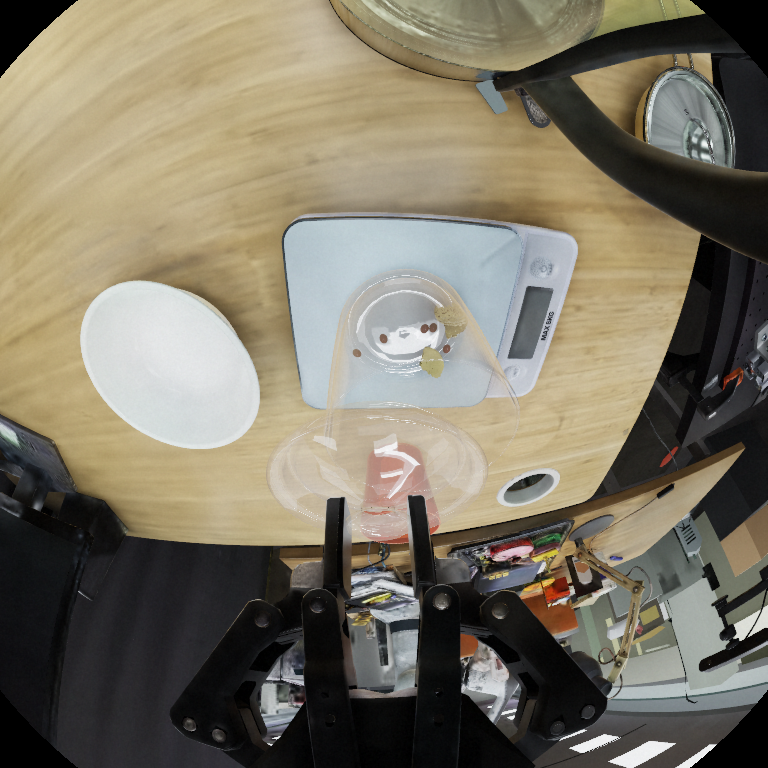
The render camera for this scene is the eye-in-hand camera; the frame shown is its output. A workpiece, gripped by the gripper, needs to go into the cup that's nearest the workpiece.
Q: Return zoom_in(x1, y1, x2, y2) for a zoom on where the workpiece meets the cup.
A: zoom_in(140, 190, 600, 650)
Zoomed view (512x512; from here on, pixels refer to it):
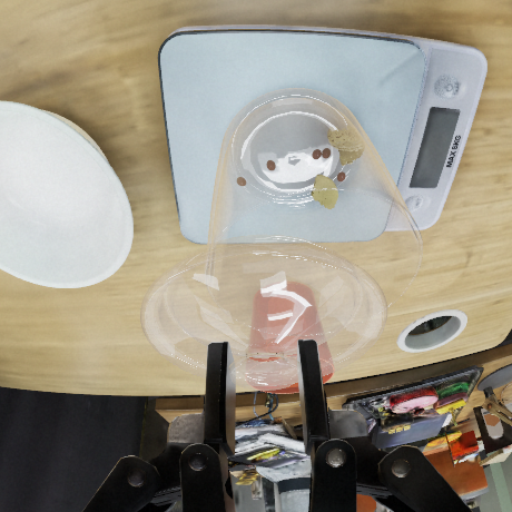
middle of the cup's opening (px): (316, 277)
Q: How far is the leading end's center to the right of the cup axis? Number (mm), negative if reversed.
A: -22.1
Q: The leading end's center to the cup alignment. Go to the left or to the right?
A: right
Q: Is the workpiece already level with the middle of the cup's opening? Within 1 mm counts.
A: no
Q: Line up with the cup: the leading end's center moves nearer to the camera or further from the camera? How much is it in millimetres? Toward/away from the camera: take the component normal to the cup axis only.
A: nearer, 5.6 mm
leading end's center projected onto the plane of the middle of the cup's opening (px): (263, 292)
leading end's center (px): (263, 306)
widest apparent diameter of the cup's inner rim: 213 px
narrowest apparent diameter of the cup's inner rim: 140 px
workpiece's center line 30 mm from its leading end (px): (265, 375)
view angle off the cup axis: 51°
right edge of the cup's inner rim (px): (418, 263)
